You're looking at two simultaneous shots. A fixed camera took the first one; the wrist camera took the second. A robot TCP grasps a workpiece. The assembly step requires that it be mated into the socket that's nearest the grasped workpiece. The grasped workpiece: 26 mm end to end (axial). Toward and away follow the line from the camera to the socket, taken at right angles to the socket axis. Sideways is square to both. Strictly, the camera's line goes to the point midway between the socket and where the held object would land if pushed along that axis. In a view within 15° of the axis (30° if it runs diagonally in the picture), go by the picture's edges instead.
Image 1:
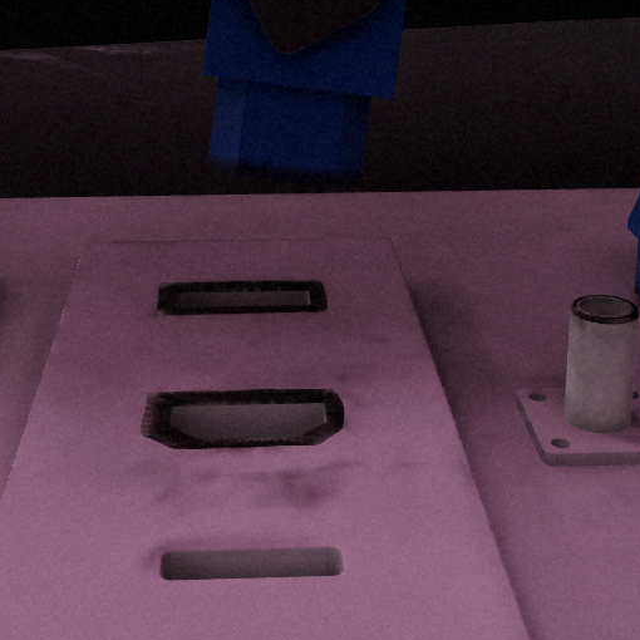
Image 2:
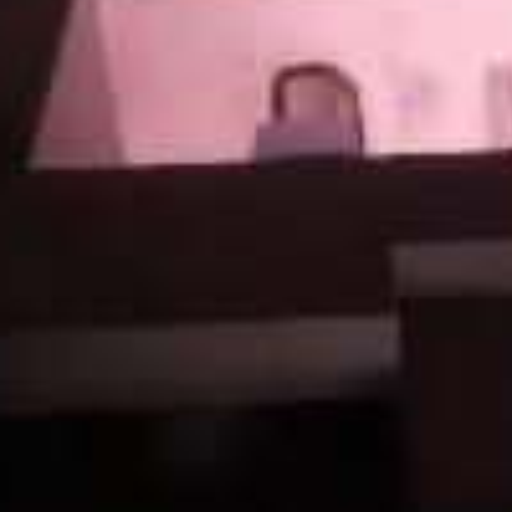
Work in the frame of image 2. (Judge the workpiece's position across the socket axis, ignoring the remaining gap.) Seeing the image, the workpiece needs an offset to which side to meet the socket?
The right

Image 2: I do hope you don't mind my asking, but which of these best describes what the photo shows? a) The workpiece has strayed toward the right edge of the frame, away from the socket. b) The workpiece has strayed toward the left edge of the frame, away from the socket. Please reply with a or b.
b

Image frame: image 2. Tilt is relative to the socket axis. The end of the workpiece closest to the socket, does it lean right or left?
It leans right.

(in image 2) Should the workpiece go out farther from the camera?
Yes

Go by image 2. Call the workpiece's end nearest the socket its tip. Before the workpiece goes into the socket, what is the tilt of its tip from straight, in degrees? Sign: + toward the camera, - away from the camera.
-10°

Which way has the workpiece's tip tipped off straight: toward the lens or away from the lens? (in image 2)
Away from the lens, by 10°.
